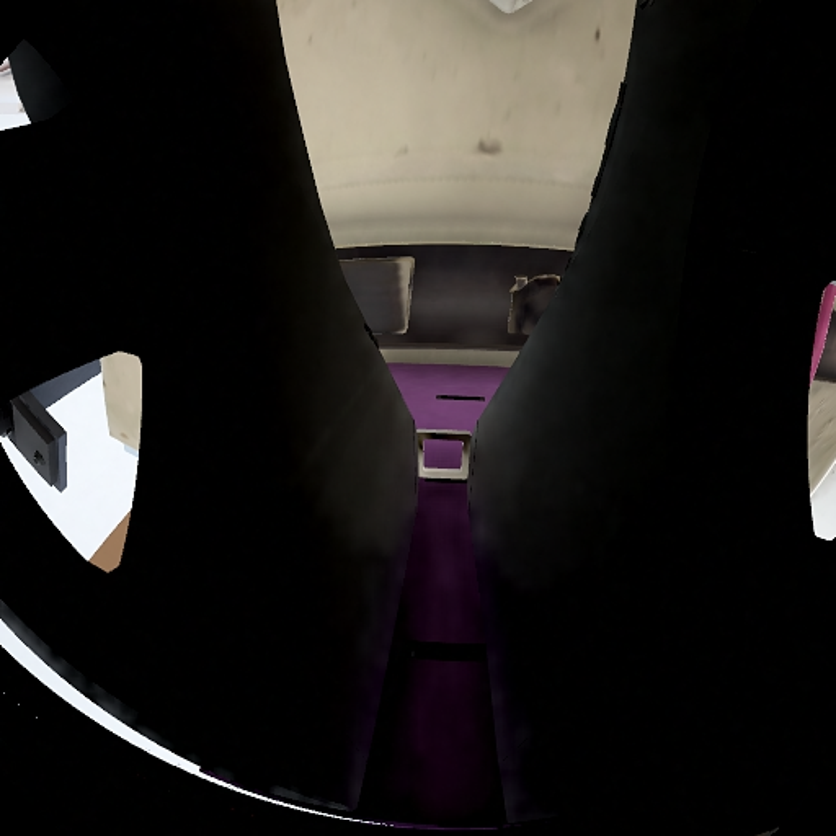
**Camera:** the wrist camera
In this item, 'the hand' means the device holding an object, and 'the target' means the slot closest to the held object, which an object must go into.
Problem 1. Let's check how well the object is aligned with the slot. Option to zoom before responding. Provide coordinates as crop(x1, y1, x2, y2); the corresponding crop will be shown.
crop(360, 350, 530, 520)
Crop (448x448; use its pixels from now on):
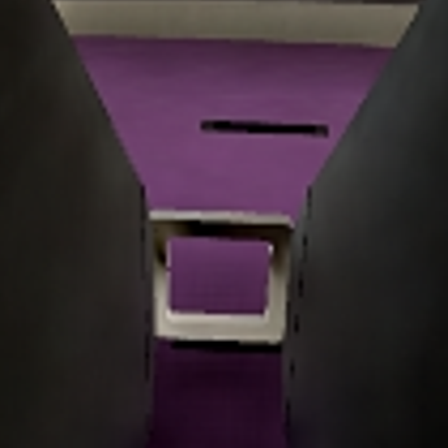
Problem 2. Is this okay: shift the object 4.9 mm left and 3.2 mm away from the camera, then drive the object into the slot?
No. That move goes the wrong way. Shift the object 4.9 mm right and 3.2 mm away from the camera. Then slide it straight in.
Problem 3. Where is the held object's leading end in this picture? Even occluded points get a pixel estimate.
(216, 334)
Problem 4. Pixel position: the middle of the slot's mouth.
(264, 342)
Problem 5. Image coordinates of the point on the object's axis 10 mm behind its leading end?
(219, 247)
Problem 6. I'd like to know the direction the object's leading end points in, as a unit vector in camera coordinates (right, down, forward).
[0.00, 0.89, 0.46]
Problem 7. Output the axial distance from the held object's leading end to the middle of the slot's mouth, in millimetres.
3.1 mm
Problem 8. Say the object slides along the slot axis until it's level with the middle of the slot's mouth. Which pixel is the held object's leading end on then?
(215, 359)
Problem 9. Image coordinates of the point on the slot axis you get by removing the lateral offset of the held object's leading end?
(266, 317)
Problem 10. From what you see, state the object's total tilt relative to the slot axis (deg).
2 deg
